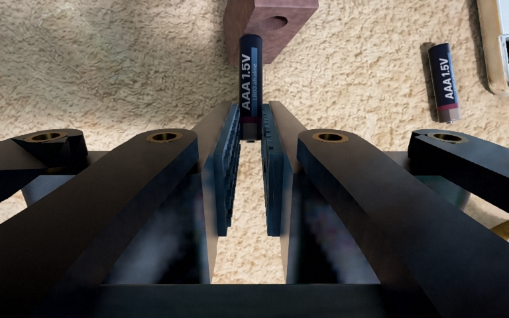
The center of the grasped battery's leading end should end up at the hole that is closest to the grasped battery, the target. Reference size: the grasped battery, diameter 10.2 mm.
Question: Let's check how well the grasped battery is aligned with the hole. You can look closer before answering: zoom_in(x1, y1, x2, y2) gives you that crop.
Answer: zoom_in(170, 0, 330, 160)
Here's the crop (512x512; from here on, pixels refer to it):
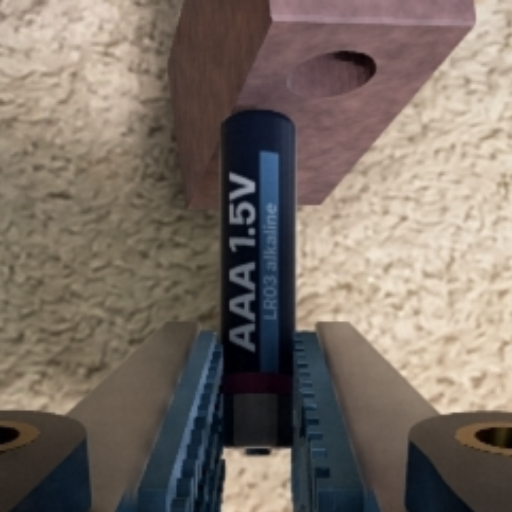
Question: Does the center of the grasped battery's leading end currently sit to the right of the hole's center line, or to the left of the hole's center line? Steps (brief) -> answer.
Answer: Leading end at (257, 123), hole at (331, 75)
Gap along the axis ≈ 2.9 mm
Pushed straight in, it lands at (255, 102)
Its miss has a component of 79.2 px to the left
Scale that way ≈ 7.7 px/mm
Offset = 79.2 / 7.7 = 10.3 mm
Final answer: left
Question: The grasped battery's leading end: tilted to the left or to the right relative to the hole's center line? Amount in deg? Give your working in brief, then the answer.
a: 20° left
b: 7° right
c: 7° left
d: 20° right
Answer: Leading end at (257, 123)
30 mm back along its center line: (257, 348)
If it were straight, that would be at (286, 346)
The difference has a component of 28.7 px to the left
At about 7.48 px/mm, that's 28.7 / 7.48 = 3.8 mm
Its tail end leans asin(3.8 / 30) = 7° that way, so its leading end points to the right
Final answer: b
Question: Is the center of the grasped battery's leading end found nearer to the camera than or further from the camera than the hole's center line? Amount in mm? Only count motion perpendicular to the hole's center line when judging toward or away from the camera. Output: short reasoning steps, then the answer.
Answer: Leading end at (257, 123), hole at (331, 75)
Gap along the axis ≈ 2.9 mm
Pushed straight in, it lands at (255, 102)
Its miss has a component of 12.9 px further from the camera
Scale that way ≈ 3.68 px/mm
Offset = 12.9 / 3.68 = 3.5 mm
Final answer: further, 3.5 mm
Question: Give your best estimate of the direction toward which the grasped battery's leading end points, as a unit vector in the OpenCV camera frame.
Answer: [0.00, -1.00, -0.01]
